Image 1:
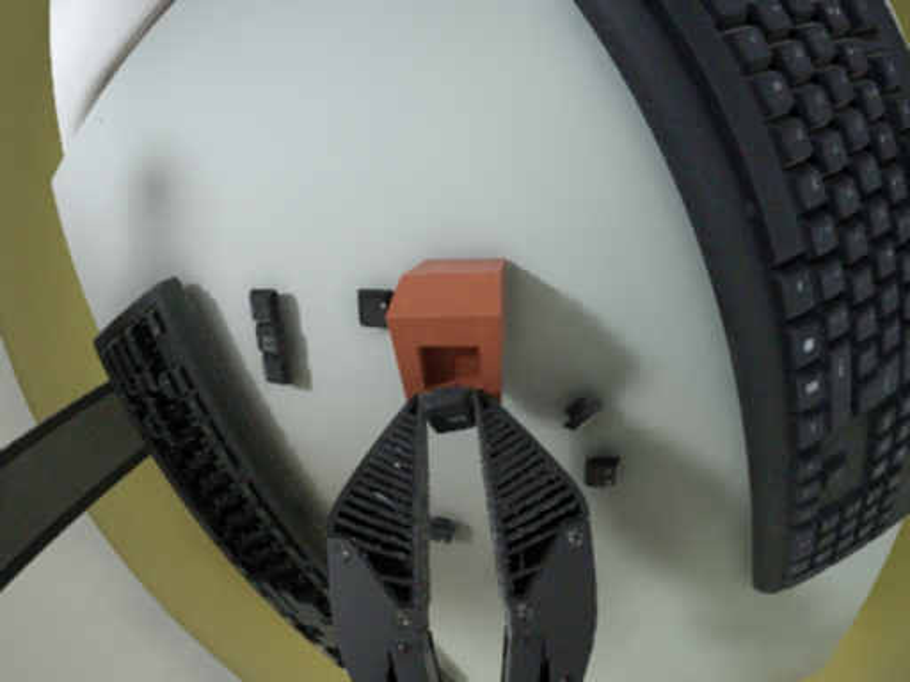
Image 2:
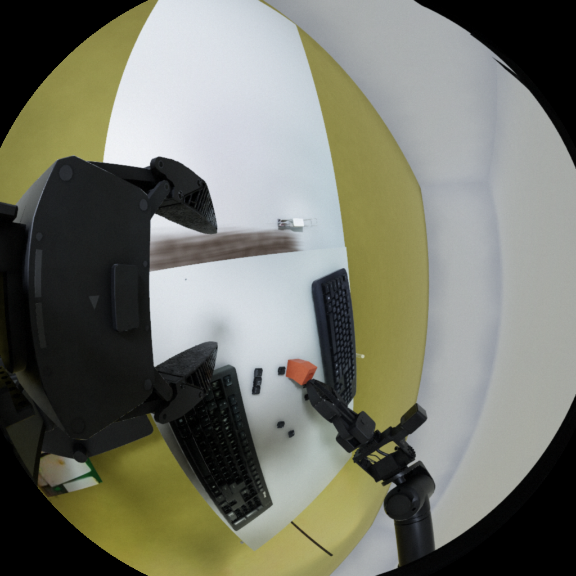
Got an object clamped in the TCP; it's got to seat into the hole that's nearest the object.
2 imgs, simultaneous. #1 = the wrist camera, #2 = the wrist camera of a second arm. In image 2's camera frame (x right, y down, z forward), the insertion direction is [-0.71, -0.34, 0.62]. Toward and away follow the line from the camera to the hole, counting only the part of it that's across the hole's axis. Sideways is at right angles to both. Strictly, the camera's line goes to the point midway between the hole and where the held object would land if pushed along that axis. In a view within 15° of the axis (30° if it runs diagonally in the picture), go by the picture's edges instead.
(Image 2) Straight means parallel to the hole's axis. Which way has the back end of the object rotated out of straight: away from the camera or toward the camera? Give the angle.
Away from the camera, 7.6°
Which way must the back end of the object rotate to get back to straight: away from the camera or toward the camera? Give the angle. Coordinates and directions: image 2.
Toward the camera, 7.6°
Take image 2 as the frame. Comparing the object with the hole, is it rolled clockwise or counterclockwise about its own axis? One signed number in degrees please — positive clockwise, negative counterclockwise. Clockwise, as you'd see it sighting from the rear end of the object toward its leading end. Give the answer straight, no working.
-8.0
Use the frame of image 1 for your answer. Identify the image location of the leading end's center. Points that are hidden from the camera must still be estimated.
(449, 396)
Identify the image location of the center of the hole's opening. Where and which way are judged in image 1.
(450, 368)
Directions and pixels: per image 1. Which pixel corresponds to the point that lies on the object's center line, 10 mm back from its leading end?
(450, 418)
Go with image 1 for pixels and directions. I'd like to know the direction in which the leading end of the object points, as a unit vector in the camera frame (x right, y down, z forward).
[-0.05, -0.64, 0.77]
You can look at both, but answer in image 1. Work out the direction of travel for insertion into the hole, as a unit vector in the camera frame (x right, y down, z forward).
[0.09, -0.64, 0.76]
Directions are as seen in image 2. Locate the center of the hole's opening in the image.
(309, 376)
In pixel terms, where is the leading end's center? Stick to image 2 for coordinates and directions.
(308, 381)
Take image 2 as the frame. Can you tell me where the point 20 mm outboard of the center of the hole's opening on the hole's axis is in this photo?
(316, 381)
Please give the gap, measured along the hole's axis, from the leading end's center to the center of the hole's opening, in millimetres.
3.1 mm
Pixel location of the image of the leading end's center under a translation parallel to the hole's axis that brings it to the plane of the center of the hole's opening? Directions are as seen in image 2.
(307, 380)
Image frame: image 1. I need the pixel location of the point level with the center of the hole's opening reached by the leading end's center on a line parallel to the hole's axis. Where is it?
(450, 389)
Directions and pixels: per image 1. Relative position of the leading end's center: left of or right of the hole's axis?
Right
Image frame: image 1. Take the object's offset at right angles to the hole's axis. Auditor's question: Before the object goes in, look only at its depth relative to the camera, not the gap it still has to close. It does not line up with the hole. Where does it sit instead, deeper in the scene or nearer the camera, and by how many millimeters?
Deeper in the scene, 10.3 mm
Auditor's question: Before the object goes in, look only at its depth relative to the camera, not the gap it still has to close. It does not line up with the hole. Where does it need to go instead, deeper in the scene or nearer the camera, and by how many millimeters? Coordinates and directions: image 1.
Nearer the camera, 10.3 mm
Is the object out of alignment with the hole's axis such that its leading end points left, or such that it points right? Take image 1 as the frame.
Left
